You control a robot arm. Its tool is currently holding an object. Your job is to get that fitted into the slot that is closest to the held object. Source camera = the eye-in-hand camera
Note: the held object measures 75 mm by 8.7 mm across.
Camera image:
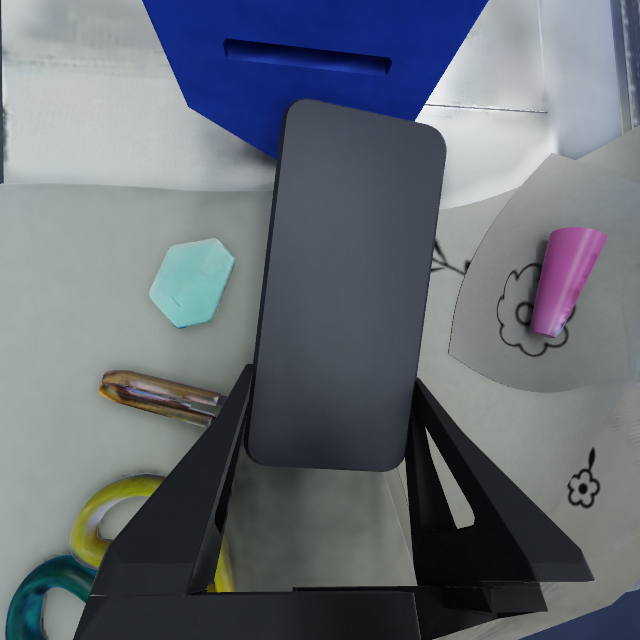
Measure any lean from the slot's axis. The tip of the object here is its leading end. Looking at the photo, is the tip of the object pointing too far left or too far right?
It's pointing too far right.
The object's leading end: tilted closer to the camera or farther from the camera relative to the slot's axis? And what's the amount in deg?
Closer, 4 deg
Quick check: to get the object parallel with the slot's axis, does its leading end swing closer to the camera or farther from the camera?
Farther
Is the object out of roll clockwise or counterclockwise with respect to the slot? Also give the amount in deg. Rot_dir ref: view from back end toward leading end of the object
Clockwise, 1 deg
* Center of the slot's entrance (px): [309, 58]
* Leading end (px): [368, 115]
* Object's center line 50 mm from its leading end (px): [354, 227]
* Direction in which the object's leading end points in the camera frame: [0.12, -0.99, -0.03]
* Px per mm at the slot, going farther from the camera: 2.1
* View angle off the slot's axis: 46 deg
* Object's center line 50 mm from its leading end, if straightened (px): [369, 225]
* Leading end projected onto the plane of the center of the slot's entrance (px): [368, 55]
